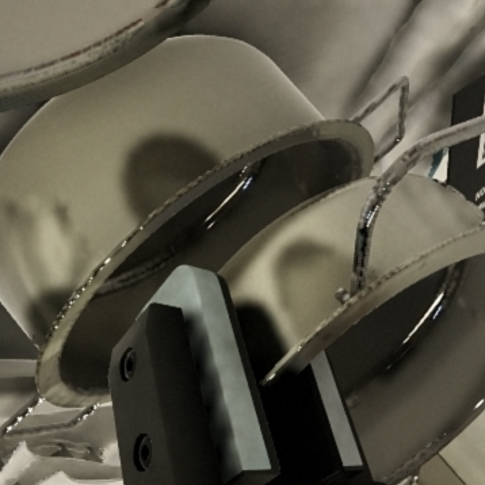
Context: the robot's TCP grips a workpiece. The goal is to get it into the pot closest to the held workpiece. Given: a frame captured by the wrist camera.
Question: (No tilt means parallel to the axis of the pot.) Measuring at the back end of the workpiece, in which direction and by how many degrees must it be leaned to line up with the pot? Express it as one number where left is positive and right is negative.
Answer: -2°
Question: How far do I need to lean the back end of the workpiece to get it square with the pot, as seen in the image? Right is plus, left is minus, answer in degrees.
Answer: 2°
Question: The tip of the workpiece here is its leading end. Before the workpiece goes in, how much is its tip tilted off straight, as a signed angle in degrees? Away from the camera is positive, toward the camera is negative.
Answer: +23°
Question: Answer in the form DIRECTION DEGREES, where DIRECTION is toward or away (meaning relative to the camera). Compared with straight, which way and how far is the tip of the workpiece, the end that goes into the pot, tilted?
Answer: away 23
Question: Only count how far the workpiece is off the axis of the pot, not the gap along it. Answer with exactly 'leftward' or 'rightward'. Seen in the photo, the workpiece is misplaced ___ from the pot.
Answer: rightward
